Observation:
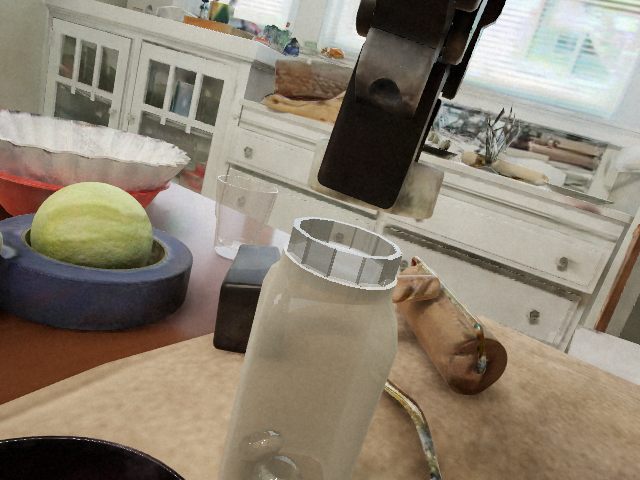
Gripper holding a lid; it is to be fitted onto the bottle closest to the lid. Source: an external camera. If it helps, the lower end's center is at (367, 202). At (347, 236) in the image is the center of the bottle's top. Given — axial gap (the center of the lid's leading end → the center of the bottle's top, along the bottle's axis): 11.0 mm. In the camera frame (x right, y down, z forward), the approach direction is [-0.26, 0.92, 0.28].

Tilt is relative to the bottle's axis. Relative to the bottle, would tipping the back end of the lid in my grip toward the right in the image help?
Yes
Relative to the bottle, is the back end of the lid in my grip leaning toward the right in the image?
No
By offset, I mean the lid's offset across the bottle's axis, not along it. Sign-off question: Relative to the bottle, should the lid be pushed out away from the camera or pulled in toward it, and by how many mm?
In toward the camera, 6.1 mm
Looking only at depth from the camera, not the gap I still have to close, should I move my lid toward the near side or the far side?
Toward the near side.
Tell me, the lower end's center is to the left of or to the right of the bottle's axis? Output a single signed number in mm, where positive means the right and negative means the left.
2.8
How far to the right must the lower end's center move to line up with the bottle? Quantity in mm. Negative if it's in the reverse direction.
-2.8
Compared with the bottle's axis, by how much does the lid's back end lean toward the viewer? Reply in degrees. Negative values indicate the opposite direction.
-4.7
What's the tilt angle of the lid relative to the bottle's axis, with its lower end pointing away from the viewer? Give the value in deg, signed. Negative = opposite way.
-4.7
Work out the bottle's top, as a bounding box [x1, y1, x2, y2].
[293, 216, 402, 259]
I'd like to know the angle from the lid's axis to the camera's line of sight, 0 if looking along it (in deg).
85.0
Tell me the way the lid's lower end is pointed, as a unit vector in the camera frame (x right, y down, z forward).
[-0.24, 0.95, 0.19]
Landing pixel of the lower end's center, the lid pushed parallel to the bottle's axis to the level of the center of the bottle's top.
(357, 234)
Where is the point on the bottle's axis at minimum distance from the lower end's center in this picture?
(357, 202)
